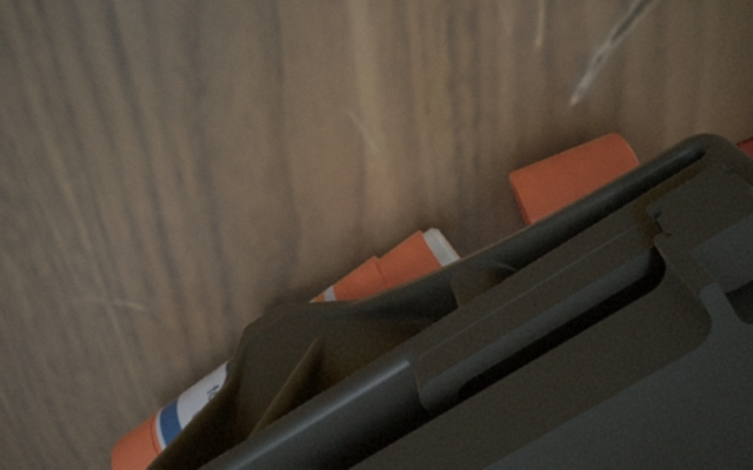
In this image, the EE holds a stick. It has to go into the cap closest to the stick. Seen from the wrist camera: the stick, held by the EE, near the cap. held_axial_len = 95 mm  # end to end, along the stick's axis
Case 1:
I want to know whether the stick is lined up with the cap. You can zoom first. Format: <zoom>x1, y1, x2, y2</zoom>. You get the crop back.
<zoom>410, 160, 610, 360</zoom>
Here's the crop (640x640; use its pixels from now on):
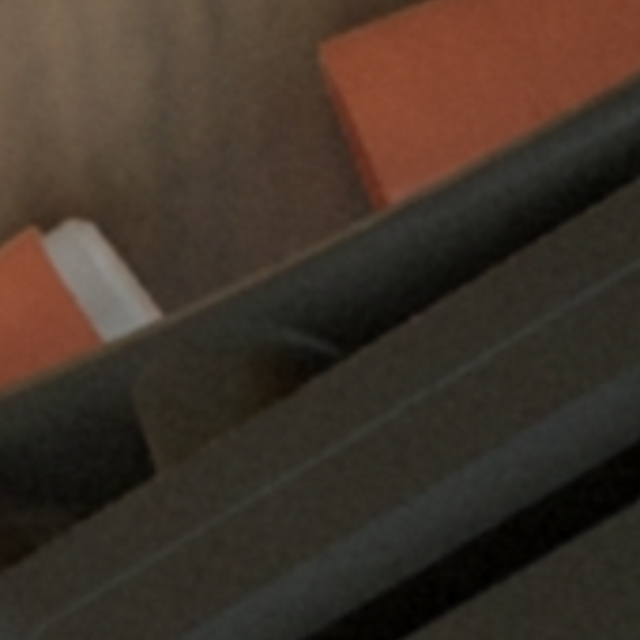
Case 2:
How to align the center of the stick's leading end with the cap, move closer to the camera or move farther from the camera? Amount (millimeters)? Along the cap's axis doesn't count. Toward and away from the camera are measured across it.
Can't tell exactly from this view: somewhere between 16.0 mm closer and 10.0 mm farther. I'd look again from closer, or from another side.
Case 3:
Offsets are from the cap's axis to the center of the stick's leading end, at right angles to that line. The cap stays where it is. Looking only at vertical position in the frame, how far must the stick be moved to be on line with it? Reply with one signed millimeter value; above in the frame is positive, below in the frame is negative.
+2.0 mm
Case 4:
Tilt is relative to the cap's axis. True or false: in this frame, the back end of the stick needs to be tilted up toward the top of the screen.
True
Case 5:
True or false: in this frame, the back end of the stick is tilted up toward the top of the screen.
False
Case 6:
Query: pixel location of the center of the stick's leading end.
(164, 326)
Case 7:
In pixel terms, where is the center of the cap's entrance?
(383, 210)
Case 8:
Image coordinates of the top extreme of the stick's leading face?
(80, 210)
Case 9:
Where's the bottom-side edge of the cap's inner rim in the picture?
(445, 363)
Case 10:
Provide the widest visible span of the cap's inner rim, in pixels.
325
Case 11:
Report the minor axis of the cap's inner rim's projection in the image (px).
14
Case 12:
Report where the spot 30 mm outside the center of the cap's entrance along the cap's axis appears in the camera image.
(1, 360)
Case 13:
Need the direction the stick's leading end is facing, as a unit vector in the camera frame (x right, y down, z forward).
[0.81, -0.58, -0.11]
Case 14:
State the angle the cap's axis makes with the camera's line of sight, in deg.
87.6
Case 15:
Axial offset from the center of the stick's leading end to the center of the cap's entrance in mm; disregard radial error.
17.8 mm
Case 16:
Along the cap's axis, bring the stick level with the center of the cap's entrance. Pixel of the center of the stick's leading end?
(394, 236)
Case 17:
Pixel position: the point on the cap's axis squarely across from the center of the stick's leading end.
(155, 300)
